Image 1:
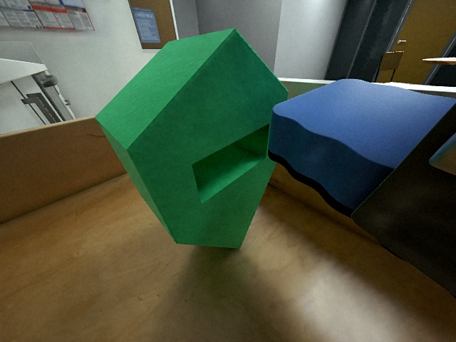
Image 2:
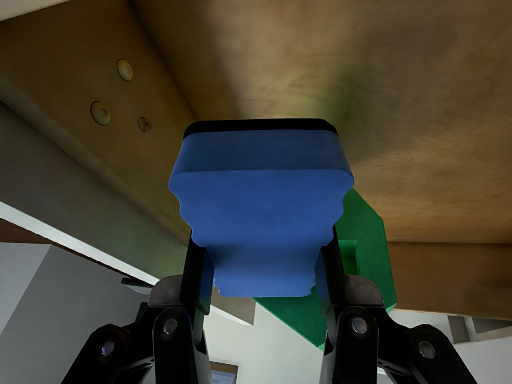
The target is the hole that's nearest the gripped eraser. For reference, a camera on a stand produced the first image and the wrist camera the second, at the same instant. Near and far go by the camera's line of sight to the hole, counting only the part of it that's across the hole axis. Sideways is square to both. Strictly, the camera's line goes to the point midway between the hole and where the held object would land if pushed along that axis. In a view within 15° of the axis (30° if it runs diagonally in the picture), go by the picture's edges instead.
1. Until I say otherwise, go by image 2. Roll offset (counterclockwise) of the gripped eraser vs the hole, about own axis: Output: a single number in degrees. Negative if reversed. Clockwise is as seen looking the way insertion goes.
+6.5
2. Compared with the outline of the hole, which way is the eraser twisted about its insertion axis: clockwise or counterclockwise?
It's twisted counterclockwise.
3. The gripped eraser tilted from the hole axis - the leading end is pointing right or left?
left
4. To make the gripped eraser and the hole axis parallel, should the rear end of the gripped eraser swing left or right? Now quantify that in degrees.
left, 14.7 deg
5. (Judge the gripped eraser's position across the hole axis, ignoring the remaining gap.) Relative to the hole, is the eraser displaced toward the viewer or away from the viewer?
Toward the viewer
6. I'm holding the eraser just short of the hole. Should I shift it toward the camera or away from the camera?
I should shift it away from the camera.
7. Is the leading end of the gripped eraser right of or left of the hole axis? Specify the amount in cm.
left, 3.47 cm
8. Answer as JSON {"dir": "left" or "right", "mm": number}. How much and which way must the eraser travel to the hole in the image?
{"dir": "right", "mm": 34.7}
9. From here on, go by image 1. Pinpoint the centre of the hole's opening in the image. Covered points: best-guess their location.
[238, 160]
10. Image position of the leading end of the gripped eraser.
[302, 114]
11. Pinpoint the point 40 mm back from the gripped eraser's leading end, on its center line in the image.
[403, 157]
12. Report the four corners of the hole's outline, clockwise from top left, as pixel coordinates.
[191, 164], [269, 123], [265, 157], [201, 204]
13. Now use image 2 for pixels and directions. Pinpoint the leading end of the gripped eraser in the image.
[264, 278]
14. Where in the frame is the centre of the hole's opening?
[315, 256]
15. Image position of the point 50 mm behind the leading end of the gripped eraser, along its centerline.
[263, 238]
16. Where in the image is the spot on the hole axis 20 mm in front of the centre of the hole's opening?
[311, 245]
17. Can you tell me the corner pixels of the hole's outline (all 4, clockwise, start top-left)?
[276, 240], [357, 239], [361, 276], [273, 273]
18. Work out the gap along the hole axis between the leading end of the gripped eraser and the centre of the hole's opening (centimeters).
1.67 cm
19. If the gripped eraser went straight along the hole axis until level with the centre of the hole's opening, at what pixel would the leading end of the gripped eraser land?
[271, 285]
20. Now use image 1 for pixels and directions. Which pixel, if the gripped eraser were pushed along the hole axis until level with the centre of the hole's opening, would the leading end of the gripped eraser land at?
[272, 109]
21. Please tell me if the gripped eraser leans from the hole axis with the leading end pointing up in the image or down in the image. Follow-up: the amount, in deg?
up, 12.0 deg
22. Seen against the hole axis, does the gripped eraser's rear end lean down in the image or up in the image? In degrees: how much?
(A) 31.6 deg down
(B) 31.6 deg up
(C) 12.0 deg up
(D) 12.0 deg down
D
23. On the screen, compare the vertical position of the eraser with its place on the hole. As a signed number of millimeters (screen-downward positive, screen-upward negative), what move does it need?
+30.9 mm
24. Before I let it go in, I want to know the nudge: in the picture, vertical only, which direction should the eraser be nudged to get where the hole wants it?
Down
